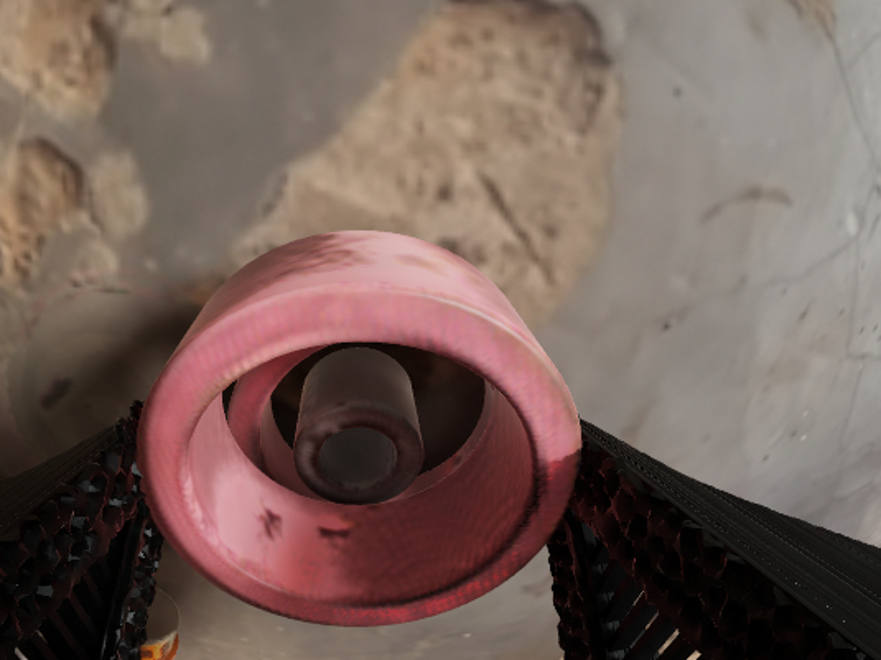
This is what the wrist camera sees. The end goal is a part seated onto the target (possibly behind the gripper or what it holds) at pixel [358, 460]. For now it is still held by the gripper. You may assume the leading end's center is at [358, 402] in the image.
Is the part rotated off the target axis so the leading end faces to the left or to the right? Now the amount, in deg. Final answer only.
0.1° right
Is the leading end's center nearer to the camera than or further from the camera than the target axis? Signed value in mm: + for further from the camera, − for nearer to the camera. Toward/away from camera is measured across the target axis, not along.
-16.5
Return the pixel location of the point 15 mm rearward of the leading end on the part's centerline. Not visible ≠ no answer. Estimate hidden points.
[358, 447]
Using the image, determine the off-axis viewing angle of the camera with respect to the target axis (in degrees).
37.4
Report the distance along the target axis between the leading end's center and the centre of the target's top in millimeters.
2.6 mm
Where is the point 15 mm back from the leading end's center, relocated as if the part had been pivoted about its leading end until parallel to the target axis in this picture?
[358, 447]
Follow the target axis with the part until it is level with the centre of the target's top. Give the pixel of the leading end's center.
[357, 395]
